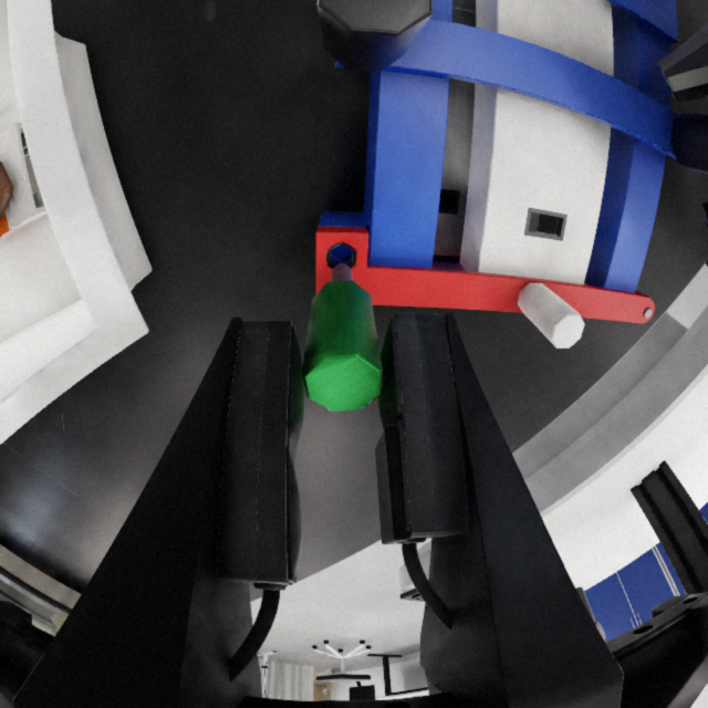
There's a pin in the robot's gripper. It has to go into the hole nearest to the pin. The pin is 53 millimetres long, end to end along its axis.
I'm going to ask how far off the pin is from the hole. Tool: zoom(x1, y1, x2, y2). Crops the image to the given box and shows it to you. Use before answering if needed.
zoom(270, 220, 390, 340)
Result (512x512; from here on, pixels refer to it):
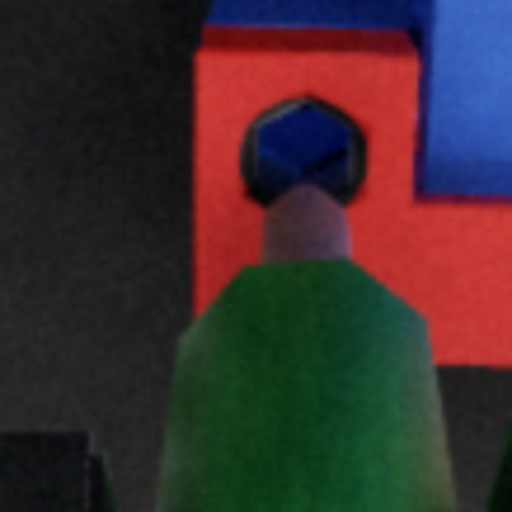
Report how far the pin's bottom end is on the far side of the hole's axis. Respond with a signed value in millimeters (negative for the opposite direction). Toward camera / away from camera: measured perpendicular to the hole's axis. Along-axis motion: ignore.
2
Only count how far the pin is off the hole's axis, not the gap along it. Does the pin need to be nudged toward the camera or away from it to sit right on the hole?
Toward it
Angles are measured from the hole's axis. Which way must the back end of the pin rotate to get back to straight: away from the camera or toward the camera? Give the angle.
Toward the camera, 5°
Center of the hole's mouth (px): [304, 160]
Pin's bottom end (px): [305, 201]
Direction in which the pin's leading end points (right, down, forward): [-0.03, -0.60, 0.80]
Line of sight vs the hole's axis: 16 degrees
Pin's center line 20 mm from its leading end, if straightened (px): [306, 304]
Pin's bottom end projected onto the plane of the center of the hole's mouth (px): [305, 188]
